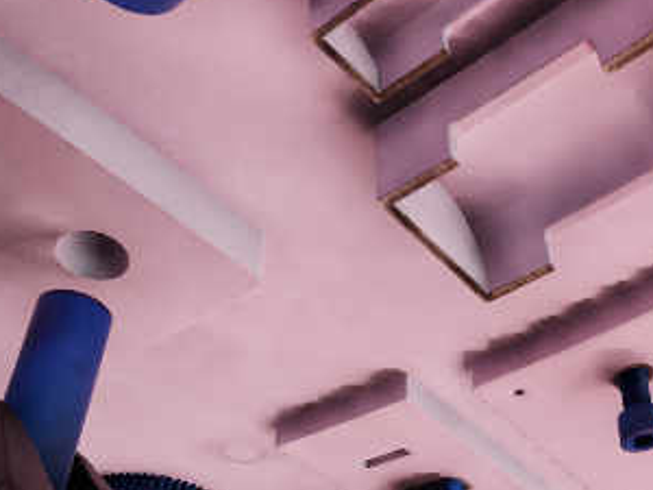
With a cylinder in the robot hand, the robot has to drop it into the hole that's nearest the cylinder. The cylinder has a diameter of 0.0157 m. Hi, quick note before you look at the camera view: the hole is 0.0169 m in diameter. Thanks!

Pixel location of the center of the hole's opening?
[92, 256]

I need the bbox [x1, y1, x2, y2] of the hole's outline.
[55, 231, 128, 280]

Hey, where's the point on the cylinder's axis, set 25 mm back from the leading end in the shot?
[40, 421]

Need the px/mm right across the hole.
4.5

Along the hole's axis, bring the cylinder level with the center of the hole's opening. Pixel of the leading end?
[96, 228]

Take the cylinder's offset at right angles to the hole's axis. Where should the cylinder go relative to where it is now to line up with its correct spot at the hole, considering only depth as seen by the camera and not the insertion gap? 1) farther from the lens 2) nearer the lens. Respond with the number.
1

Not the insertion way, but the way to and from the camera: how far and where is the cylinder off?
9.7 mm too close to the camera
